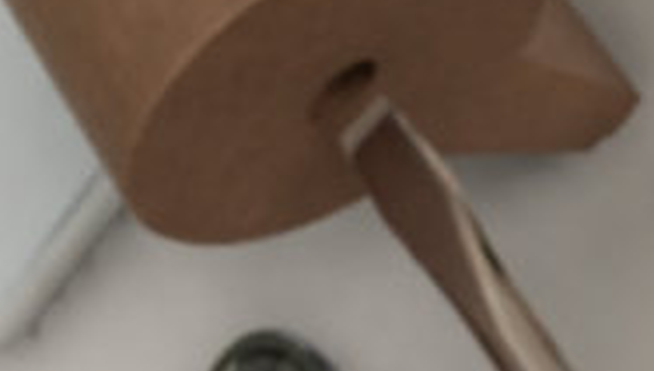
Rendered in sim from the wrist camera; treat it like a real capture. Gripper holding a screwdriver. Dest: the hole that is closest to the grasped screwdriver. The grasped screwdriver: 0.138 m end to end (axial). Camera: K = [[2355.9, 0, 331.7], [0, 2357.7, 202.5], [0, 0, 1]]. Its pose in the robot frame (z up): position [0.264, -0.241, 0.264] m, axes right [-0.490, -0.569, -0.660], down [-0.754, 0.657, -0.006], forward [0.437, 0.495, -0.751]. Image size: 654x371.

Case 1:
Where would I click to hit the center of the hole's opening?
(342, 91)

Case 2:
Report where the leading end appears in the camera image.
(362, 117)

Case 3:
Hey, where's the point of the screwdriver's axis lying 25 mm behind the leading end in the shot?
(506, 328)

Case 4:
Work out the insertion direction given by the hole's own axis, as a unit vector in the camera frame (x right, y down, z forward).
[-0.49, -0.75, 0.44]

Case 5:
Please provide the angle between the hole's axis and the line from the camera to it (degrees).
62 deg

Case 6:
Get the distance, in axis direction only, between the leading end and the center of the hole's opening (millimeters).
4 mm

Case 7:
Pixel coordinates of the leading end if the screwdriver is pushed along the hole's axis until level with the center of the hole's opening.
(342, 87)

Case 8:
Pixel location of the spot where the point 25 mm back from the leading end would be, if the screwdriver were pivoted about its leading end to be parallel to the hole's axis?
(510, 336)

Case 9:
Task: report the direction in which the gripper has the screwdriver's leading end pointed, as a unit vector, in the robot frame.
[1.00, 0.04, -0.06]

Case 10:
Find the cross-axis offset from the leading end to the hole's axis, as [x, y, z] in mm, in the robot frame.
[0.0, 0.5, -0.4]

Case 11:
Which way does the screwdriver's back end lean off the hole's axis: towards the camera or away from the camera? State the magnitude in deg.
towards, 4 deg

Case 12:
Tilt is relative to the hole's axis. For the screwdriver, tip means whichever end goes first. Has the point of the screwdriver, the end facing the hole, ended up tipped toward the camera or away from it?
Away from it

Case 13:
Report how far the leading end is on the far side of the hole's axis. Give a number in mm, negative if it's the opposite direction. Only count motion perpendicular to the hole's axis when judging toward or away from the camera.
-1

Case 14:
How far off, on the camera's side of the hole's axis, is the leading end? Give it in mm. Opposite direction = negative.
1

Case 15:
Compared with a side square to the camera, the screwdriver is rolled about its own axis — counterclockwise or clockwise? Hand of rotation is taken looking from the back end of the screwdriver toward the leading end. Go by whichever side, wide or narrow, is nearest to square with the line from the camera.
counterclockwise
